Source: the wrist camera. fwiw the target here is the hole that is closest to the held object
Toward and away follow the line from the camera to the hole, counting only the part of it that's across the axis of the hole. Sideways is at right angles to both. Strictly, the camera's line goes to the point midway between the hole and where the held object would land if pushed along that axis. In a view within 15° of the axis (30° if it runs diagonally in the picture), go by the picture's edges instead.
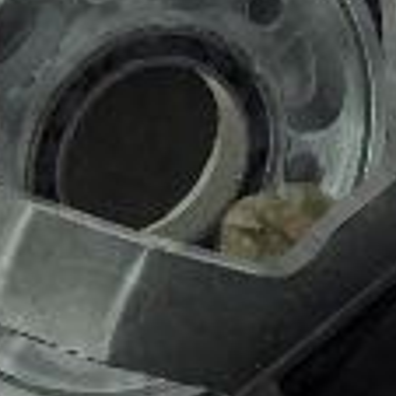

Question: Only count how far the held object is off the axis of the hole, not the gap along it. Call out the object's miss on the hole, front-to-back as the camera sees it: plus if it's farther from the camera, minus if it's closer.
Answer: +4.7 mm
